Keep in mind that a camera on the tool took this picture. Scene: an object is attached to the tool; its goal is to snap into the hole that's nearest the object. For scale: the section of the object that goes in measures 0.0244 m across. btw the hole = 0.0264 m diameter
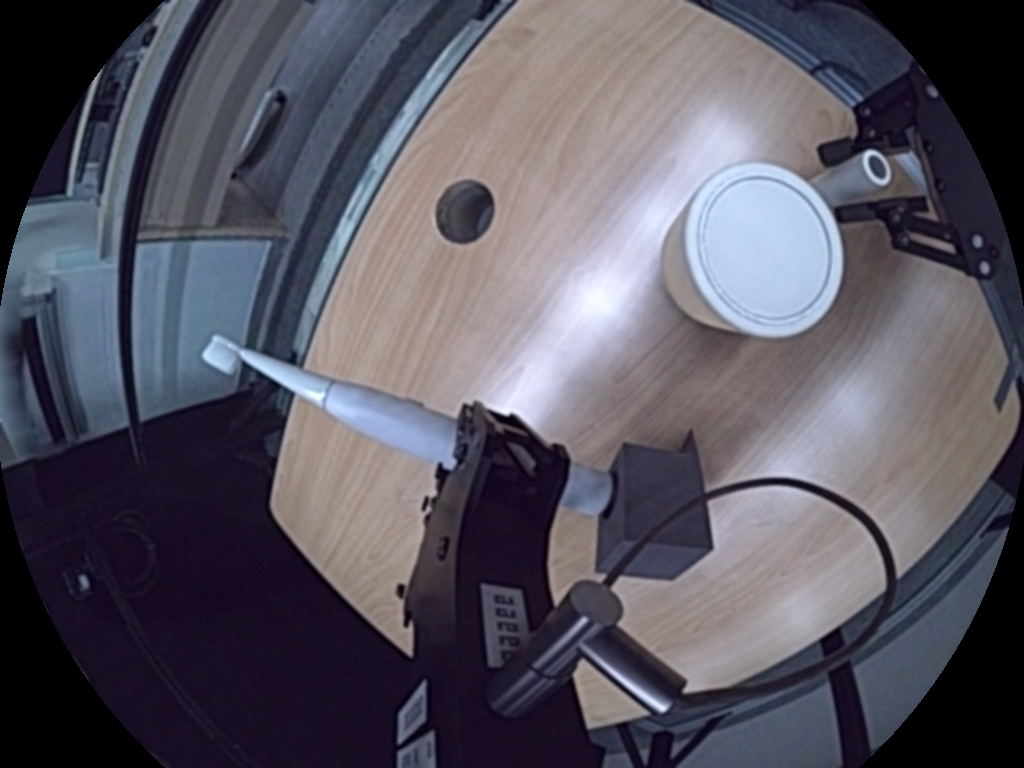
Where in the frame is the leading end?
(600,493)
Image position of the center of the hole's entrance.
(610,495)
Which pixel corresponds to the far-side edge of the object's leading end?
(590,491)
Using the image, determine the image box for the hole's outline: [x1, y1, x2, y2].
[602, 470, 618, 520]
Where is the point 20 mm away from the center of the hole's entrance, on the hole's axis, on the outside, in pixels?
(572,488)
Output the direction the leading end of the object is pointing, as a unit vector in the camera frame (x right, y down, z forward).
[0.92, 0.36, 0.15]
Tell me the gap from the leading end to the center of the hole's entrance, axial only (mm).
4.2 mm
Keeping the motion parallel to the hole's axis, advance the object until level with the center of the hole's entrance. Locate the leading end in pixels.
(608,495)
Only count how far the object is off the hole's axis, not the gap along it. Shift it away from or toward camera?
Toward
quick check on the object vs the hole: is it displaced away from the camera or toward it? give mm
away from the camera, 3.9 mm
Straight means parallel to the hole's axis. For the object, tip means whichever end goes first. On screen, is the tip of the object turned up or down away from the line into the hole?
down
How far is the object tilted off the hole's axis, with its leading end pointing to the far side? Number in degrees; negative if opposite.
+14.6
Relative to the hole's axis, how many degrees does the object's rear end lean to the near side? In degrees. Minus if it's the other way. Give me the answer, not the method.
+14.6
